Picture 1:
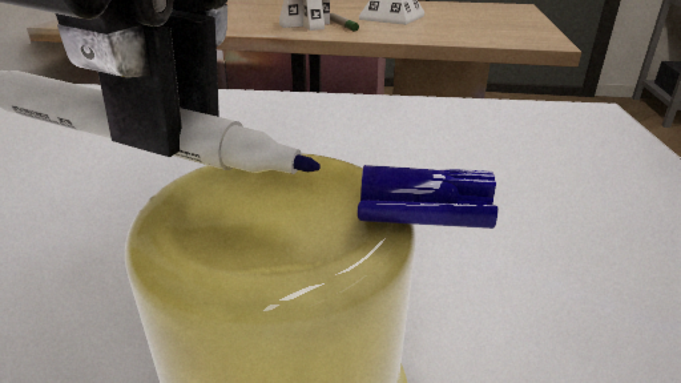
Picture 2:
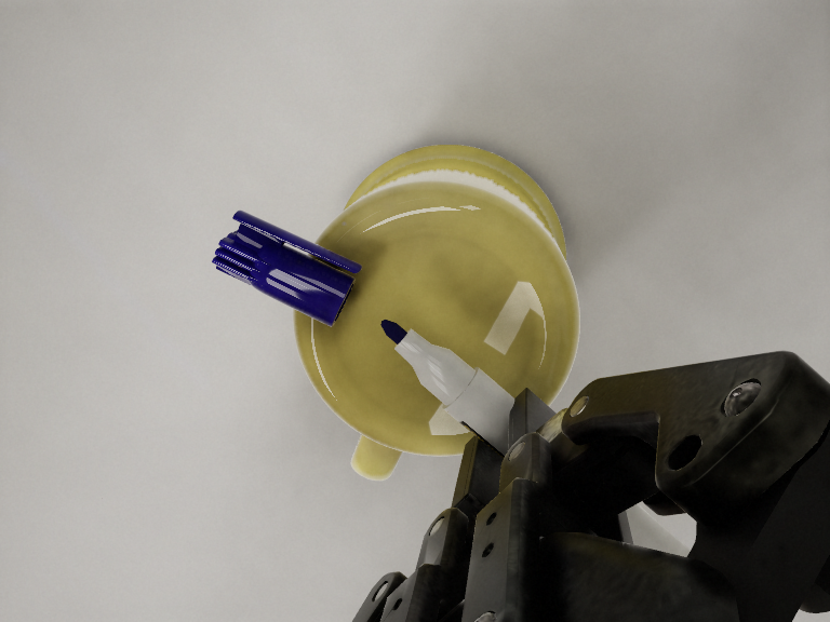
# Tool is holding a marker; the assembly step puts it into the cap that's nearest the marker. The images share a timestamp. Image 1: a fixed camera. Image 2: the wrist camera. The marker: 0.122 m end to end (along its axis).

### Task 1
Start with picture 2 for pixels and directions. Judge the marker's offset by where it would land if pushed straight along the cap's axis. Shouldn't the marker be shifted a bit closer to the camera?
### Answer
No
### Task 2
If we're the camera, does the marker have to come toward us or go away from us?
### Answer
away from us
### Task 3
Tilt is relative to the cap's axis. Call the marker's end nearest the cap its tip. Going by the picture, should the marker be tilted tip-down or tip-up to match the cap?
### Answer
tip-down
